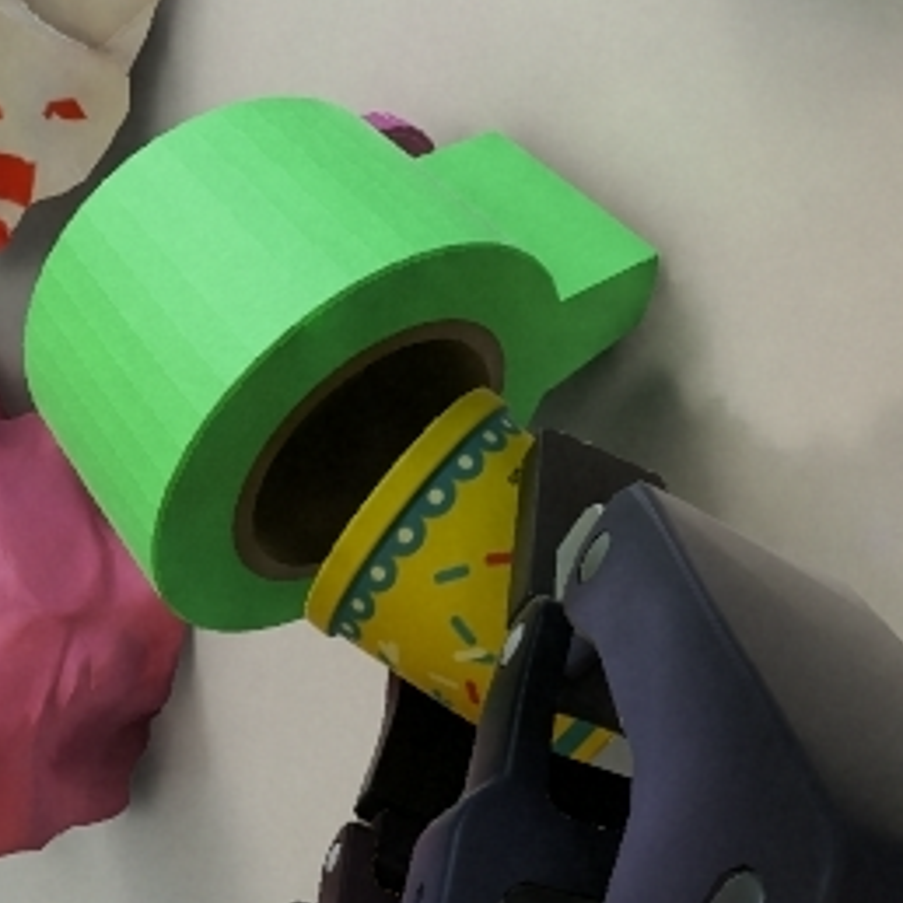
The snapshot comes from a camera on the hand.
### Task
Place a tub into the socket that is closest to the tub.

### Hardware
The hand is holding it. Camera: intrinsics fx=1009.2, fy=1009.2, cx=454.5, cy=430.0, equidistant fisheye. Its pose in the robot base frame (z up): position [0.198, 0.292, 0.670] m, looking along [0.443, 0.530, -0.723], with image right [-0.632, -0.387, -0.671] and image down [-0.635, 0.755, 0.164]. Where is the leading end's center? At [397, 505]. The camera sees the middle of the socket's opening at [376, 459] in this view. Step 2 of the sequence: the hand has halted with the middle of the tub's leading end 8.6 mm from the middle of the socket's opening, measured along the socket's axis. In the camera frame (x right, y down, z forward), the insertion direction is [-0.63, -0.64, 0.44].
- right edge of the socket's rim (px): [486, 359]
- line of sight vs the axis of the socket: 62 degrees
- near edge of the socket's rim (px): [323, 398]
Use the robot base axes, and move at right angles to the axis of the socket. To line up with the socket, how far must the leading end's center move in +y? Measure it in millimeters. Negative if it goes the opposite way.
-1.8
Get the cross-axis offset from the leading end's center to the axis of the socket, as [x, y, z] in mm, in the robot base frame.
[0.0, -1.8, -1.7]
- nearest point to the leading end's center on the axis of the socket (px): [409, 494]
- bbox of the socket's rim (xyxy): [253, 338, 488, 565]
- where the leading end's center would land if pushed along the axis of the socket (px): [365, 469]
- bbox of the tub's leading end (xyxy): [302, 385, 487, 619]
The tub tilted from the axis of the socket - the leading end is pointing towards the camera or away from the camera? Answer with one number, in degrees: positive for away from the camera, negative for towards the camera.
-16
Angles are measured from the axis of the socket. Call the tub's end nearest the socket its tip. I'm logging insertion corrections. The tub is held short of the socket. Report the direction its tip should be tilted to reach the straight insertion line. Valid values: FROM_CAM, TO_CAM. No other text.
FROM_CAM
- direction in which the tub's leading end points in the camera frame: [-0.79, -0.60, 0.17]
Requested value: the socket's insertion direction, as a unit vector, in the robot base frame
[1.00, 0.00, 0.00]
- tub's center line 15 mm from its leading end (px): [472, 563]
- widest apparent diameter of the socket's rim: 295 px
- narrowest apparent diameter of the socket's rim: 142 px
